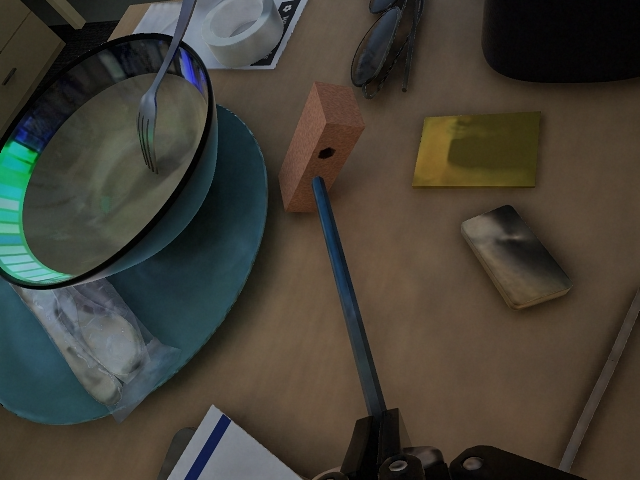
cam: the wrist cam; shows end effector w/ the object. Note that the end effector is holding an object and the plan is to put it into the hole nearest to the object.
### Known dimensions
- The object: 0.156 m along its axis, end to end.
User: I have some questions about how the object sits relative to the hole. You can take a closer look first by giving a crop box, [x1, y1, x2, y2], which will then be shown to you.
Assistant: [260, 110, 370, 220]
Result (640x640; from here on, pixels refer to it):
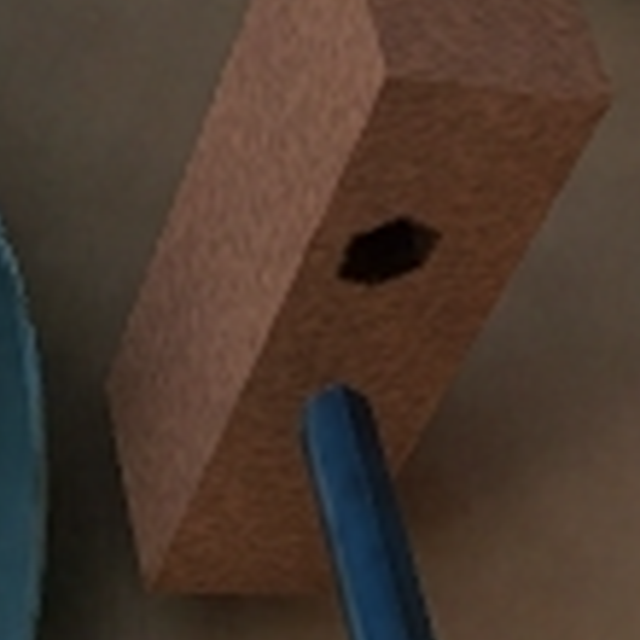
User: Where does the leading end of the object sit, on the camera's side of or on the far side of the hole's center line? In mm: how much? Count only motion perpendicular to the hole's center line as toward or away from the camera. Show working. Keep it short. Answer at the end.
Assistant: Leading end at [331, 406], hole at [387, 252]
Gap along the axis ≈ 9.1 mm
Pushed straight in, it lands at [312, 334]
Its miss has a component of 59.2 px away from the camera
Scale that way ≈ 6.58 px/mm
Offset = 59.2 / 6.58 = 9.0 mm
So: 9.0 mm to the far side
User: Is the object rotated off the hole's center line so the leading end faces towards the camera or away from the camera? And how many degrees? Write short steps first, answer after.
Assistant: Leading end at [331, 406]
20 mm back along its center line: [371, 563]
If it were straight, that would be at [373, 574]
The difference has a component of 10.7 px towards the camera
At about 5.74 px/mm, that's 10.7 / 5.74 = 1.9 mm
Its tail end leans asin(1.9 / 20) = 5° that way, so its leading end points away from the camera
So: 5° away
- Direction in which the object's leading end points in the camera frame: [-0.19, -0.82, 0.55]
